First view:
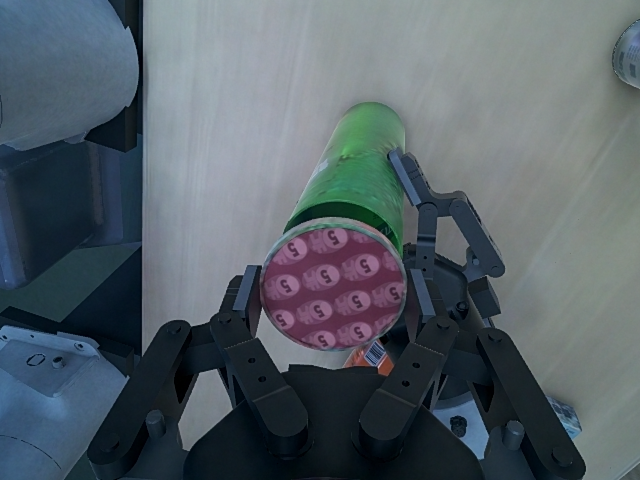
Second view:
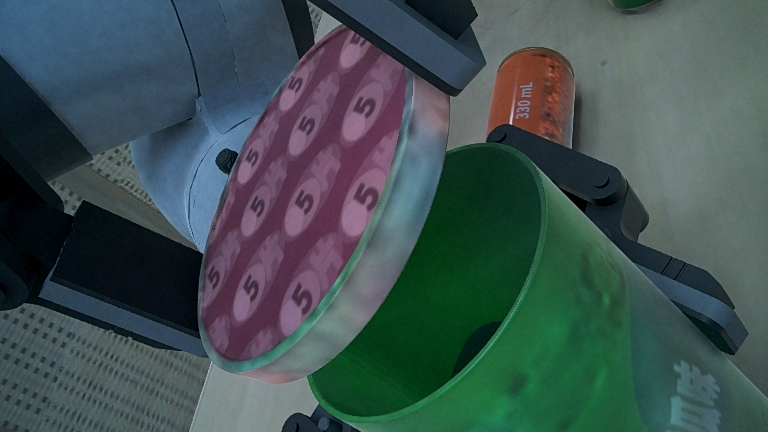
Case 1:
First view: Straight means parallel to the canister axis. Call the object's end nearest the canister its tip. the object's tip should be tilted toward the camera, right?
yes
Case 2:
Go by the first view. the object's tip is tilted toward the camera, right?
no
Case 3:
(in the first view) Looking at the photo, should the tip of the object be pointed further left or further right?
It should be pointed further right.
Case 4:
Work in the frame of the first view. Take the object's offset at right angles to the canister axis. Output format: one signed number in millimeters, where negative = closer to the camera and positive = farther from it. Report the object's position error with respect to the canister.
0.9
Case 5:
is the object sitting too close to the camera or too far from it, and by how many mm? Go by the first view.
too far from the camera, 0.9 mm
